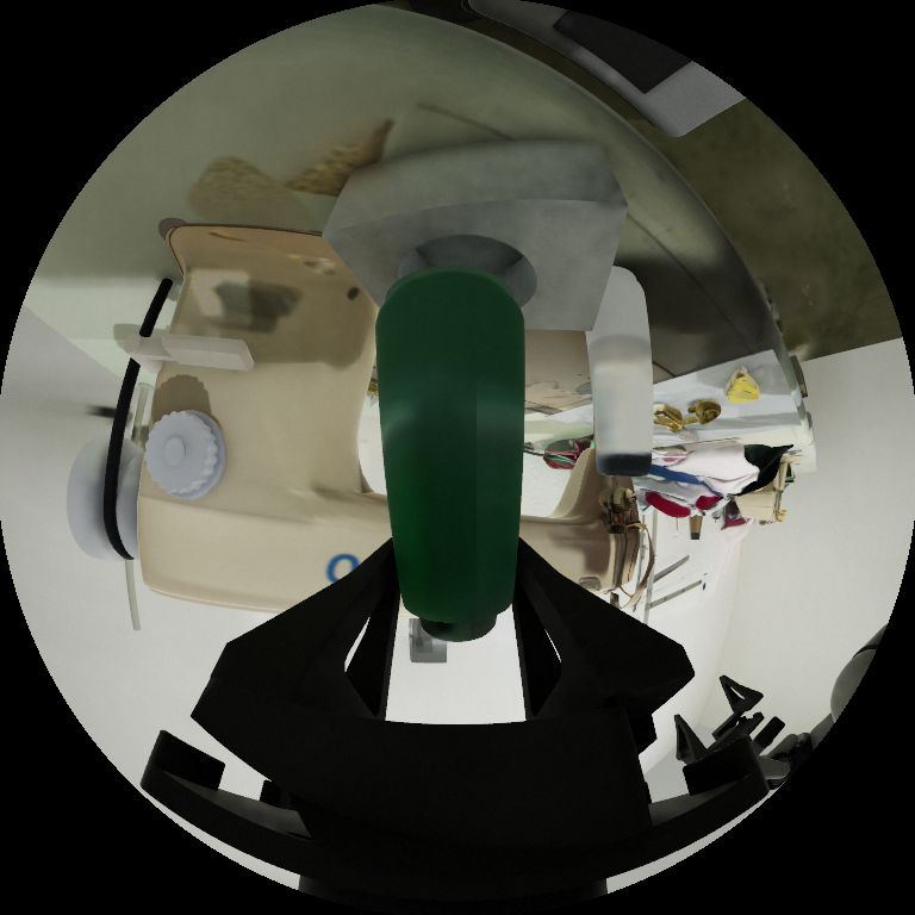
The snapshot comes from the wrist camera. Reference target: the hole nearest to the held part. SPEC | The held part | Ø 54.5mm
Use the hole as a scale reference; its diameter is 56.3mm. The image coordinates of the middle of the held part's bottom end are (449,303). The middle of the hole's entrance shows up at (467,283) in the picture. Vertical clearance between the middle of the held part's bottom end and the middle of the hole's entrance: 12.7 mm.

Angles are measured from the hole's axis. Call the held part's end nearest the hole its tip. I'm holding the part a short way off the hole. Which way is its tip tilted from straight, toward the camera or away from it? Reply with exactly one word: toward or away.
toward
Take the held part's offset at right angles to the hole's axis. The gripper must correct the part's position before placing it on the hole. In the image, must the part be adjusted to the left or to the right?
To the right
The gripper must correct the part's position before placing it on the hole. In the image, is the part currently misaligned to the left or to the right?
To the left
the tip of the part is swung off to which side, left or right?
left
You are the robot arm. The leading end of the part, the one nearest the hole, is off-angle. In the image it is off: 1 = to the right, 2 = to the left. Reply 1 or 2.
2
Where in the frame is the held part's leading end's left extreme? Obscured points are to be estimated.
(385,305)
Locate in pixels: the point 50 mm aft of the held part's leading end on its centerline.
(452,431)
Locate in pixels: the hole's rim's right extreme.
(535,292)
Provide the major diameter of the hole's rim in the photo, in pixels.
139 px
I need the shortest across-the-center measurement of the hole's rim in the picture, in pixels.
84 px
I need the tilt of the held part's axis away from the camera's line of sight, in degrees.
59 degrees
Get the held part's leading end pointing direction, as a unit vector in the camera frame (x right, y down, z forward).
[-0.03, -1.00, 0.06]
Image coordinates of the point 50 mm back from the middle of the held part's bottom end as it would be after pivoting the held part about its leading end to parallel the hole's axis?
(438,429)
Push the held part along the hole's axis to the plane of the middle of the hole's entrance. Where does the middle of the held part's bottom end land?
(451,278)
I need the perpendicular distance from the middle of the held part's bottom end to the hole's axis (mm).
6.8 mm
